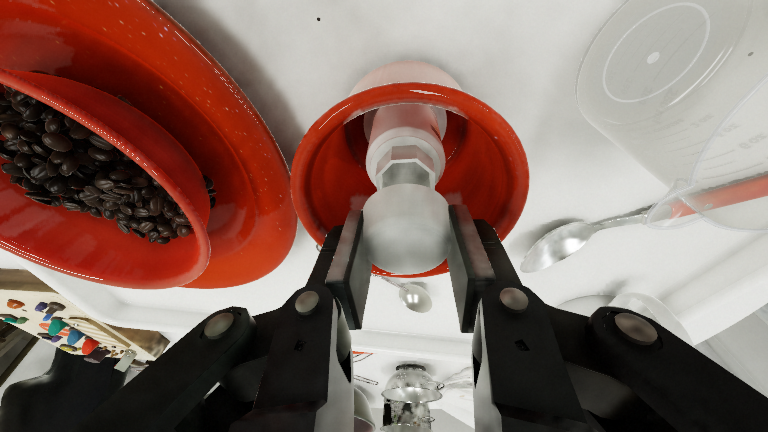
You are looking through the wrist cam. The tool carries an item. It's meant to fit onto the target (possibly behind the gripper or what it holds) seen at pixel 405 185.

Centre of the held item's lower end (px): [405, 217]
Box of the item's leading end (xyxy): [362, 183, 449, 243]
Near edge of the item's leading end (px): [405, 183]
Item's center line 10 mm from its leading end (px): [406, 238]
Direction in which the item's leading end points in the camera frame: [0.04, -0.73, 0.68]
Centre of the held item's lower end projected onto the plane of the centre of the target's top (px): [405, 188]
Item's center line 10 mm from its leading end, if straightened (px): [405, 236]

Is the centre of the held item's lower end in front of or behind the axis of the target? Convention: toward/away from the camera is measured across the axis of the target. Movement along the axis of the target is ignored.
Behind

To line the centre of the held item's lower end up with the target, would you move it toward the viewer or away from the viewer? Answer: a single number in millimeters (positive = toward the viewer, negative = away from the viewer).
+1.5

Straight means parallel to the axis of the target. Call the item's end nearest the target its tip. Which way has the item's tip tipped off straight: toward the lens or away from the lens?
Toward the lens, by 6.3°.

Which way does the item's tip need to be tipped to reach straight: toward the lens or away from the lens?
Away from the lens, by 6.3°.

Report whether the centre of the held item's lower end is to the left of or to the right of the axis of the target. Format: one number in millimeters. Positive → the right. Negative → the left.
-0.3
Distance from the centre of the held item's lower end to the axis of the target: 1.5 mm
